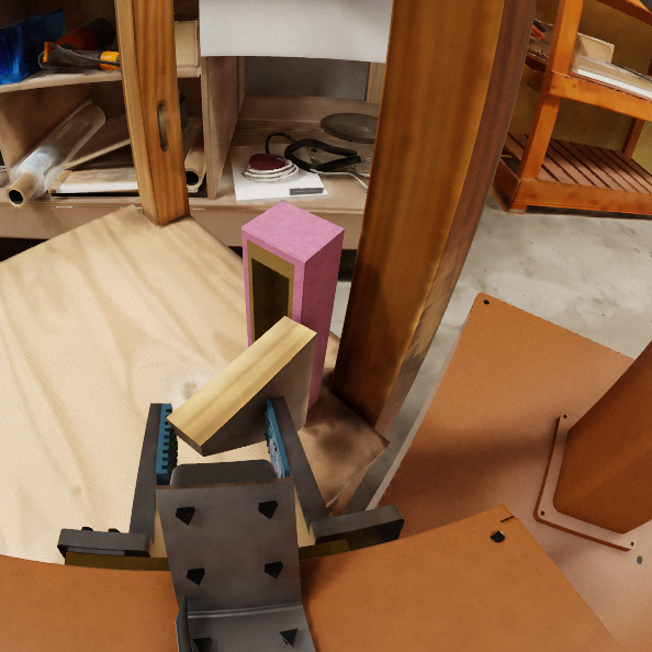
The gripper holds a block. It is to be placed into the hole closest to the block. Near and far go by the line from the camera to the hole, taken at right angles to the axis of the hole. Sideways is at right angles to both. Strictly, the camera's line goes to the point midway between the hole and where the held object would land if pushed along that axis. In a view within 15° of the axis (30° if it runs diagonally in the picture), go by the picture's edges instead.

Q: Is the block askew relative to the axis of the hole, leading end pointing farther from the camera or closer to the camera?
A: farther
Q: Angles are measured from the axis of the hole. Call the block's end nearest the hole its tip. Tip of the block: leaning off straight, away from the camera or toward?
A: Away
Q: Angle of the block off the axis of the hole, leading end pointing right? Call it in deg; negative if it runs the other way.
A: 0
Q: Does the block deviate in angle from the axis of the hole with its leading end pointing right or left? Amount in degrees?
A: 0°
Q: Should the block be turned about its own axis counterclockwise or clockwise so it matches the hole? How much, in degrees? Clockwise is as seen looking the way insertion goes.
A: 2° clockwise
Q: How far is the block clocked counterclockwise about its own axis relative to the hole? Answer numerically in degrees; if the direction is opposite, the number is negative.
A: +2
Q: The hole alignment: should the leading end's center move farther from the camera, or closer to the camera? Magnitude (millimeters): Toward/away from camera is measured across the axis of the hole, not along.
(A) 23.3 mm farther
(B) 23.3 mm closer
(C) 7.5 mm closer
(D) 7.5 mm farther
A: C
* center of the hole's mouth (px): (269, 327)
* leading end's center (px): (296, 376)
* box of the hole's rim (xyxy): [251, 257, 289, 381]
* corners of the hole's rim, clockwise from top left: (251, 257), (289, 278), (284, 381), (255, 361)
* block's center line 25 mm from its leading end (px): (266, 406)
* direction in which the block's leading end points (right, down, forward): [0.59, -0.40, 0.70]
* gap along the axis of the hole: 5.6 mm
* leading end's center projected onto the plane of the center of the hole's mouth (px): (302, 369)
